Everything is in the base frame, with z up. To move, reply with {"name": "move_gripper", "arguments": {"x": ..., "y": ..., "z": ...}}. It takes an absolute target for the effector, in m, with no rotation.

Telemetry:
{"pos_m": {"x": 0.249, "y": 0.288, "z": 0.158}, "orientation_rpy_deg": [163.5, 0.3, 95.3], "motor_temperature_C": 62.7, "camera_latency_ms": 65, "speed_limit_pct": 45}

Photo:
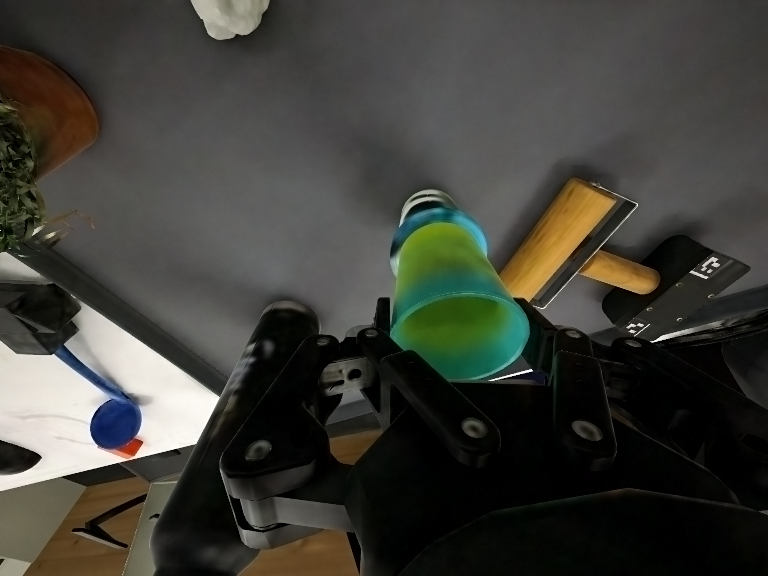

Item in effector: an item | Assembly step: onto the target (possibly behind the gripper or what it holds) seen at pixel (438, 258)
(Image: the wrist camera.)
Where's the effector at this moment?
{"x": 0.249, "y": 0.288, "z": 0.158}
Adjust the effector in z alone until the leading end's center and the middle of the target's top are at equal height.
{"name": "move_gripper", "arguments": {"x": 0.249, "y": 0.288, "z": 0.140}}
